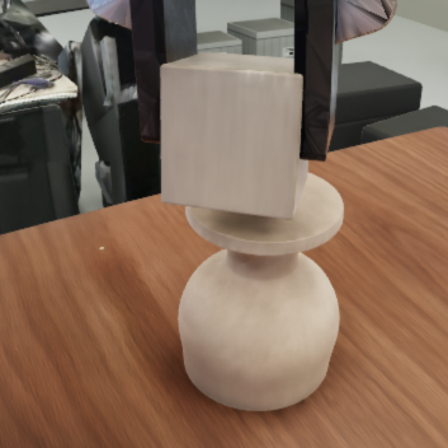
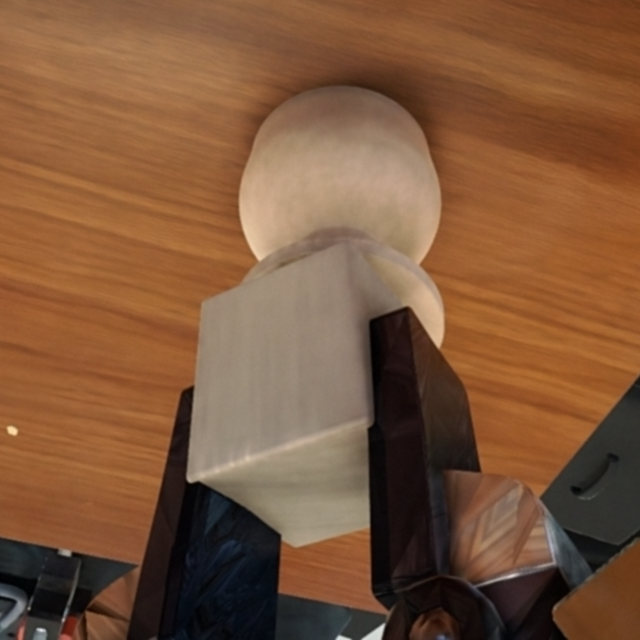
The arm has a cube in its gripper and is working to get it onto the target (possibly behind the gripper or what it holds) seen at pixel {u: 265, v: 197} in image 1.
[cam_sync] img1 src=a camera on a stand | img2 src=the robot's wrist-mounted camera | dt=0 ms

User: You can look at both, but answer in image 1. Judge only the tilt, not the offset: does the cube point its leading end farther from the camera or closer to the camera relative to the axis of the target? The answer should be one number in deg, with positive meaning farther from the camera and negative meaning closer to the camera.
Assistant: -9

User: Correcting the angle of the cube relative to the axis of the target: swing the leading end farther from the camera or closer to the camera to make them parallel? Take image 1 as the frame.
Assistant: farther

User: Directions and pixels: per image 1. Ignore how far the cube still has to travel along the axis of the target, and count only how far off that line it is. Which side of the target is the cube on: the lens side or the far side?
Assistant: the lens side

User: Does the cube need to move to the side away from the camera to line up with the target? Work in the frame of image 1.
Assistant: Yes

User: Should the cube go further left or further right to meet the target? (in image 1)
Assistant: right

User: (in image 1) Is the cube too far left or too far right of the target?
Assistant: left
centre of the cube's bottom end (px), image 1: (239, 190)
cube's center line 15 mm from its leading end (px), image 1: (243, 126)
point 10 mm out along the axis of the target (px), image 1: (266, 162)
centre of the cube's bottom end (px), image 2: (316, 314)
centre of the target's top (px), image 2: (337, 331)
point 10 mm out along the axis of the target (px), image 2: (336, 374)
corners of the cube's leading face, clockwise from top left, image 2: (198, 298), (348, 236), (426, 329), (290, 377)
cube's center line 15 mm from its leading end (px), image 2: (319, 396)
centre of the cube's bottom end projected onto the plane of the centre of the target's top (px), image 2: (317, 277)
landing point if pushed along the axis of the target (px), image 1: (239, 223)

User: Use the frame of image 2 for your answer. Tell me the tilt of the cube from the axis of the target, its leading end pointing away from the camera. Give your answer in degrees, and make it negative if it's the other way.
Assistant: -8

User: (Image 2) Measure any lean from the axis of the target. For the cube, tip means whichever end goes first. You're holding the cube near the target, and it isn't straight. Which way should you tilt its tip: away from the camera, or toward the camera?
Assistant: away
